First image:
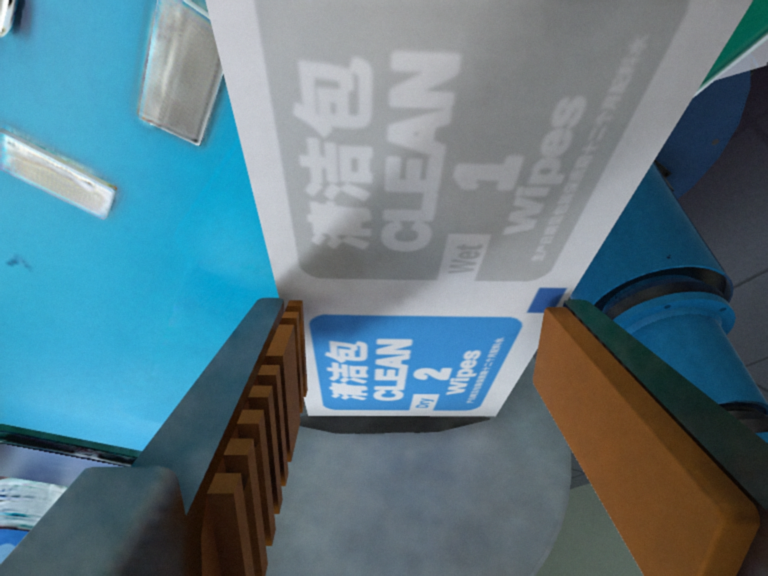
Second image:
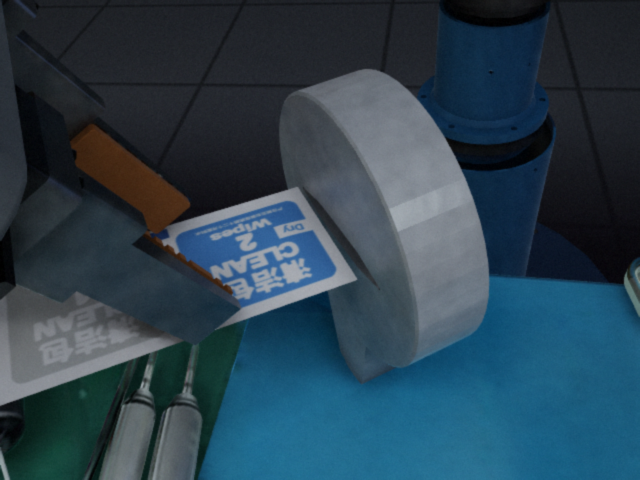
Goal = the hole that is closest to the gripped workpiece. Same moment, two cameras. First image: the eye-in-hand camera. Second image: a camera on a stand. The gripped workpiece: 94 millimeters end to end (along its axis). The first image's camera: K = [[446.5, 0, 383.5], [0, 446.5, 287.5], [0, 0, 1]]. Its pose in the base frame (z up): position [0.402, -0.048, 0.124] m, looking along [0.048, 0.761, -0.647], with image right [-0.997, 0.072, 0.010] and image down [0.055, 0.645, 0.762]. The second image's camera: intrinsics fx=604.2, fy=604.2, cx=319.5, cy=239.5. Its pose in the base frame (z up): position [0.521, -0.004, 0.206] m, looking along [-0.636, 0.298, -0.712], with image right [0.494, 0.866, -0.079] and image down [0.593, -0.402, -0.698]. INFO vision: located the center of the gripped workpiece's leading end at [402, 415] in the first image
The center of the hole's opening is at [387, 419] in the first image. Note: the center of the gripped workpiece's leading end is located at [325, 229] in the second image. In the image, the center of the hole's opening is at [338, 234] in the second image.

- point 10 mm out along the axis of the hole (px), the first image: [387, 401]
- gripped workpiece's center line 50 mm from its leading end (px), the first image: [426, 287]
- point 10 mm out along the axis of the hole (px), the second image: [308, 246]
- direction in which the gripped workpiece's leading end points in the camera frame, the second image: [0.92, -0.30, 0.26]
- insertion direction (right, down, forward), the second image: [0.89, -0.37, 0.26]
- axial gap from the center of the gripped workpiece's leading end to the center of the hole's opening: 2.5 mm
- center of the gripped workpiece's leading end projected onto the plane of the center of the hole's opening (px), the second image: [332, 226]
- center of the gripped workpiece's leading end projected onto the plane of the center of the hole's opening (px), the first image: [402, 419]
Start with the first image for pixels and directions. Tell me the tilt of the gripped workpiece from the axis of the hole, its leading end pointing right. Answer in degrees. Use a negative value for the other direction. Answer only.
-3
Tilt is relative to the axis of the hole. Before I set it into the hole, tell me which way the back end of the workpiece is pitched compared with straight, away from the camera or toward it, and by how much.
Toward the camera by 3°
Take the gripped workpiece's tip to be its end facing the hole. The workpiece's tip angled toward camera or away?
away
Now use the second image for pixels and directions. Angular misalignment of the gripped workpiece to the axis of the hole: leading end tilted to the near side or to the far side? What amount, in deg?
0°
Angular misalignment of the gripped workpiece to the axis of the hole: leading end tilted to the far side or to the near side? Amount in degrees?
0°
